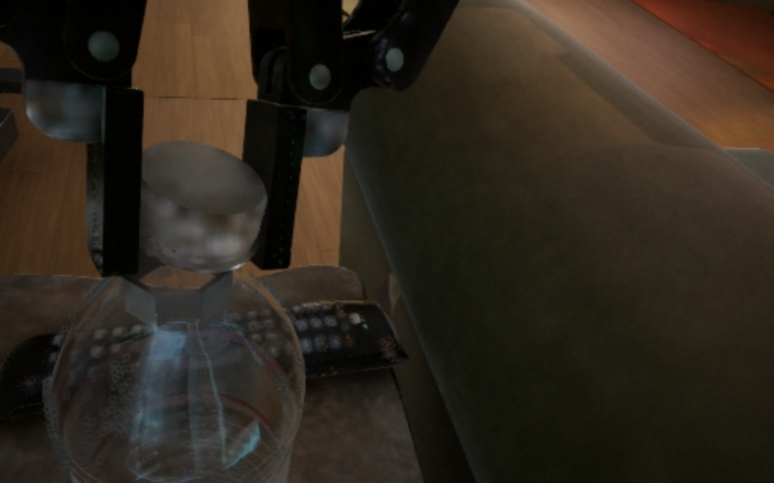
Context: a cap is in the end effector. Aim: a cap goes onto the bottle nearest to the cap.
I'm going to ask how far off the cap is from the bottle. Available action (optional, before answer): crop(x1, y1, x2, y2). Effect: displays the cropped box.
crop(50, 90, 330, 370)
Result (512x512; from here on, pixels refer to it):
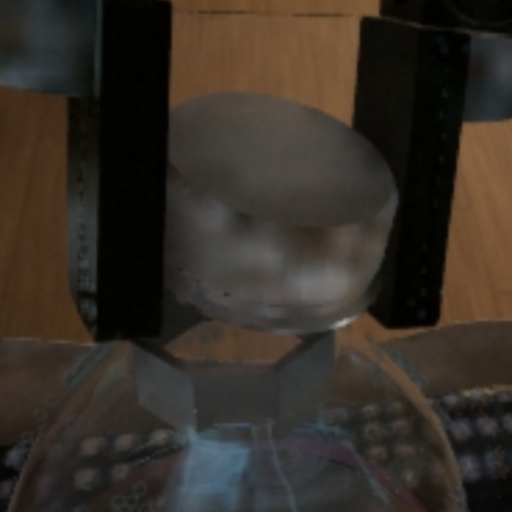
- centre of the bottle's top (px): (233, 308)
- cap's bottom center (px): (261, 251)
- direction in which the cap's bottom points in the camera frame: [-0.40, 0.75, 0.53]
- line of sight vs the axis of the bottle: 48.4°
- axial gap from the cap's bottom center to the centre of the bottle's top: 6 mm
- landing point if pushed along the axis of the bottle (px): (263, 286)
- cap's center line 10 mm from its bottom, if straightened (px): (258, 184)

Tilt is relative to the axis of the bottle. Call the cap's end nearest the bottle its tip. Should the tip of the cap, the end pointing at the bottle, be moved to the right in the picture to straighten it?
Yes

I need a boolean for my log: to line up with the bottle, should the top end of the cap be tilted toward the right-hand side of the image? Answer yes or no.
no

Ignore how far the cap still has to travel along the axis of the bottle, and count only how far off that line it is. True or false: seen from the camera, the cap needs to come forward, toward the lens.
True

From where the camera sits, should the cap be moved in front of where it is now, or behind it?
in front
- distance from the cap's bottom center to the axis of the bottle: 5 mm
